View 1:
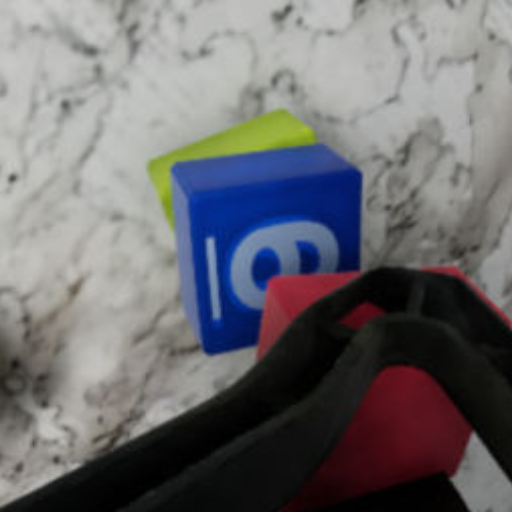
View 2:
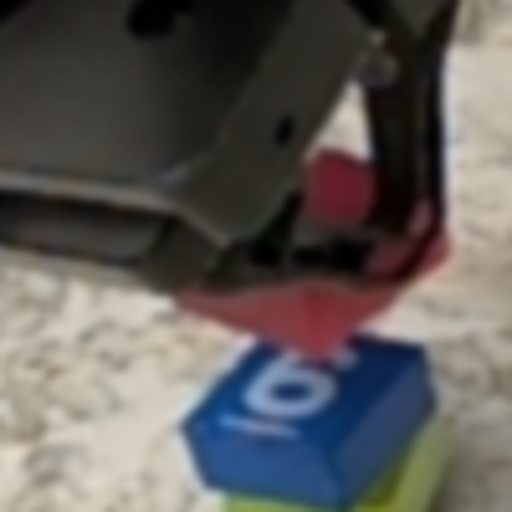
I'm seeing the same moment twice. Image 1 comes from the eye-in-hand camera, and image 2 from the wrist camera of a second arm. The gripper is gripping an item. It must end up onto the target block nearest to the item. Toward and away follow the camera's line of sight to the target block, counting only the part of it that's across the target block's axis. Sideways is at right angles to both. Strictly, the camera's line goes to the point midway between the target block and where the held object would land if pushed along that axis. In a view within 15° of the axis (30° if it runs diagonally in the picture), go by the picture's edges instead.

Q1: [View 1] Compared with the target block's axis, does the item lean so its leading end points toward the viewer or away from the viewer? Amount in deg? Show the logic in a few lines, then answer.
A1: If it were straight, the item would be seen about 44° from end-on
It's seen about 47° from end-on
Its back end leans 47 - 44 = 3° away from the viewer, so its leading end points toward the viewer
Answer: toward, 3 degrees
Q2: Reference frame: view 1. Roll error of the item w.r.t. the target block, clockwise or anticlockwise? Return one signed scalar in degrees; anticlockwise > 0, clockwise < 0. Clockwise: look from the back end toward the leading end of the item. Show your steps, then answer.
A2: Across its leading end, its midline runs from [252, 366] to [432, 345]
Matched to the target block, that would run from [251, 378] to [434, 333]
So it's rolled about 9° clockwise
Answer: -9
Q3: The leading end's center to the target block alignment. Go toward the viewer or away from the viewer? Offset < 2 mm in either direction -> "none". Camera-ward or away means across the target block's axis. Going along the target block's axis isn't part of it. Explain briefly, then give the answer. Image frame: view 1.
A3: View 1: leading end at [347, 356], target block at [282, 266]
View 2: leading end at [310, 281], target block at [300, 380]
Let g be the gap along the axis, d the offset away from view 1's camera, and s the offset to the right in view 1
s ≈ -0.9 mm
In view 1 it looks 16.1 mm out along the axis: 0.57 g + 0.82 d + 0.01 s = 16.1
In view 2 it looks 15.0 mm out along the axis: 0.8 g - 0.12 d + 0.58 s = 15.0
Solving: g = 20.2 mm, d = 5.6 mm
Answer: toward
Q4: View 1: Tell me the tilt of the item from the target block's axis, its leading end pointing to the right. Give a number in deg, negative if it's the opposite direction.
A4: 4
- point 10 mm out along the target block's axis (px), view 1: [305, 295]
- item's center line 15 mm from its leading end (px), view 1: [395, 424]
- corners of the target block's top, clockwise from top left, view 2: [276, 316], [429, 341], [329, 454], [172, 425]
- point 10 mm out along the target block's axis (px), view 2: [287, 334]
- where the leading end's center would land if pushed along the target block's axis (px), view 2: [335, 377]
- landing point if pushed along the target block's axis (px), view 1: [295, 291]
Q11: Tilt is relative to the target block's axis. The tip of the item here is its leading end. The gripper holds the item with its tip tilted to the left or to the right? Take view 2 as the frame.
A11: The tip is tilted to the left.
